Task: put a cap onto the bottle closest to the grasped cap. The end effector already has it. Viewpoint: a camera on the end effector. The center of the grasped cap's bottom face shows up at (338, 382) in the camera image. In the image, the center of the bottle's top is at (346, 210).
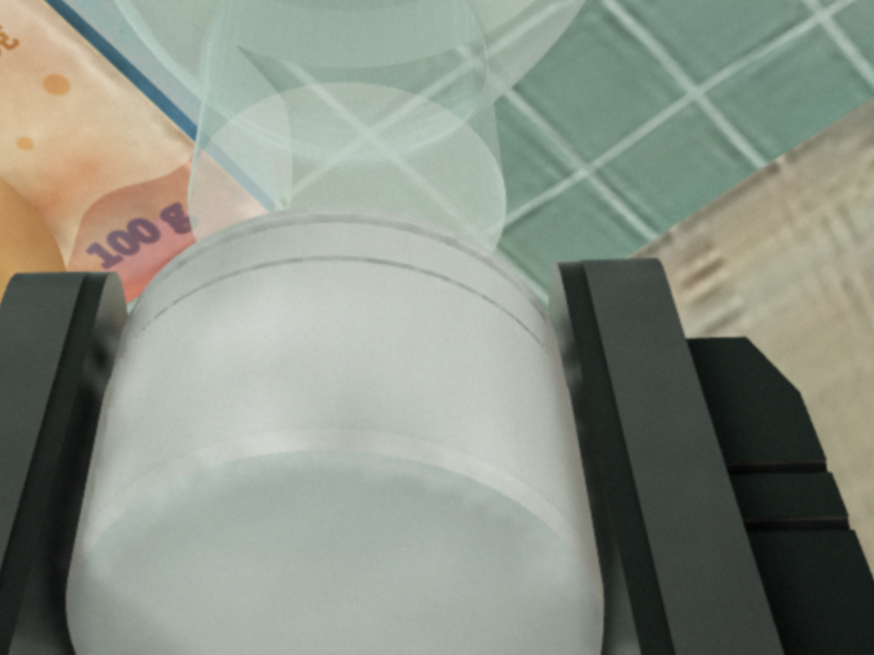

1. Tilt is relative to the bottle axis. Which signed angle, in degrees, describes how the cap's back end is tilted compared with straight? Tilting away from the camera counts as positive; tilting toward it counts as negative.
-5°
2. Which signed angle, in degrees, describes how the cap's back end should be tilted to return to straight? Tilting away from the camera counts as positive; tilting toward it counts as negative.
+5°
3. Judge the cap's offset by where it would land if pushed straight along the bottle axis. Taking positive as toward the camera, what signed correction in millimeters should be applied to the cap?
-2 mm
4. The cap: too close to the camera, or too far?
Too close
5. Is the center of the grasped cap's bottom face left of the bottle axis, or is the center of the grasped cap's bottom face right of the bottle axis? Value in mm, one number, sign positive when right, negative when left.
0
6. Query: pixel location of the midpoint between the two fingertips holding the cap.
(337, 426)
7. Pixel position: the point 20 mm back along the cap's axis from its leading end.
(333, 630)
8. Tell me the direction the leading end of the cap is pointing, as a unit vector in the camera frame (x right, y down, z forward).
[0.05, -0.51, 0.86]
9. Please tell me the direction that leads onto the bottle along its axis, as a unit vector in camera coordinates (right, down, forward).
[0.04, -0.58, 0.81]
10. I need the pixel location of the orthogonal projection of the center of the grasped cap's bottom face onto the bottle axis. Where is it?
(344, 398)
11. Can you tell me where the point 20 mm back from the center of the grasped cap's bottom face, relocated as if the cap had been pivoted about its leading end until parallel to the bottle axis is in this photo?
(335, 648)
